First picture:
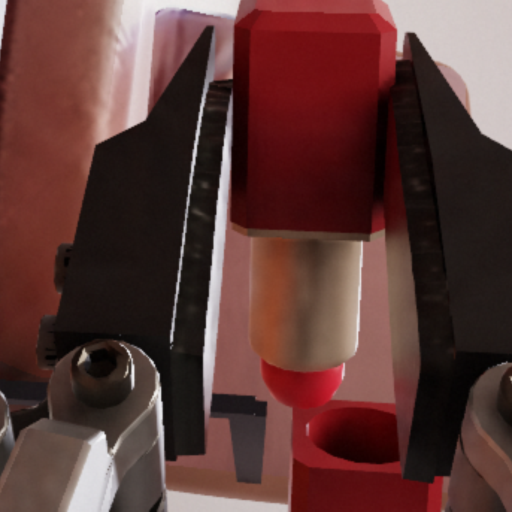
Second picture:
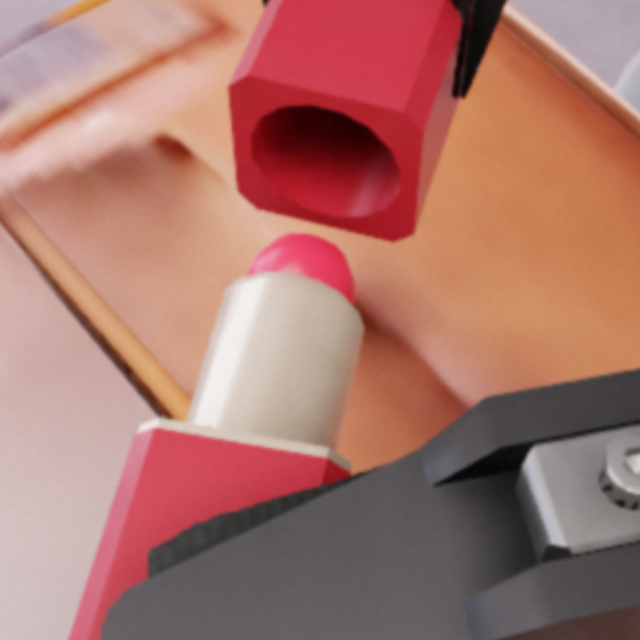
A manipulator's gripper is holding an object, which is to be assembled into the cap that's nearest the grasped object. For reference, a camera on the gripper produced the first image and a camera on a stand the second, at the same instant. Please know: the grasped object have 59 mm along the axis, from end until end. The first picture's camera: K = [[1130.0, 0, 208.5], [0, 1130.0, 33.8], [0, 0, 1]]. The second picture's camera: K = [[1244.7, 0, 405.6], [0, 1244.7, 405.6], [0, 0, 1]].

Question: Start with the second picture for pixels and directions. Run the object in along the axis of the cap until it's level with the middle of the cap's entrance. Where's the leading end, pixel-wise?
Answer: [322, 219]
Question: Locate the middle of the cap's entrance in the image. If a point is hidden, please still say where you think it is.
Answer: [325, 163]
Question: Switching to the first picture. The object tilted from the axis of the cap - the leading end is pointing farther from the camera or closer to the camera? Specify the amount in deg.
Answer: Farther, 5 deg
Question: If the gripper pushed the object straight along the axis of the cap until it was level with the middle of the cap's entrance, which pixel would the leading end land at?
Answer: [299, 428]
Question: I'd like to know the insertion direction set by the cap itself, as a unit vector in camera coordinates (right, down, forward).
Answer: [-0.03, 0.99, 0.14]
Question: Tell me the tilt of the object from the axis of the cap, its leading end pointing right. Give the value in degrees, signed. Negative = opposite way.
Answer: 1
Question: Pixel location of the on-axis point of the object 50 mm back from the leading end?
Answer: [312, 67]
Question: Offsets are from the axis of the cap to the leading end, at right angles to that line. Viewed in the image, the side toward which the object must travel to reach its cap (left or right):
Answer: Right
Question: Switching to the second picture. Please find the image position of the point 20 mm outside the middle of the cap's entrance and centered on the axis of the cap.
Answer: [266, 310]
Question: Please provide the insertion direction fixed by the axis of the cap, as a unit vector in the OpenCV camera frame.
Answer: [0.26, -0.82, 0.51]
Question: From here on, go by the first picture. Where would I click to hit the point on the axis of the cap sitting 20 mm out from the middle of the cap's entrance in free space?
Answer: [371, 302]
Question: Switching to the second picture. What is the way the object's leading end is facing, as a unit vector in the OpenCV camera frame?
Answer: [0.17, -0.85, 0.50]
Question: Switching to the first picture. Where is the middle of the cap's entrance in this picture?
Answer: [364, 434]
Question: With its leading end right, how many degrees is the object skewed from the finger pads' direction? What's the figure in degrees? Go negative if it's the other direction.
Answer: 0
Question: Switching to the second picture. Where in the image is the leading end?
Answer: [311, 248]
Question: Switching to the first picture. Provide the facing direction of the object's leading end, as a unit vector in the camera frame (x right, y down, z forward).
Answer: [-0.01, 0.97, 0.23]
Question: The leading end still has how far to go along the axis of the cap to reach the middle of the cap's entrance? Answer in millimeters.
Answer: 4.3 mm
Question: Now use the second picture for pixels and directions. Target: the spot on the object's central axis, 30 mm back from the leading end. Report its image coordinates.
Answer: [248, 485]
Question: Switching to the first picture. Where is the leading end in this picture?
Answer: [300, 400]
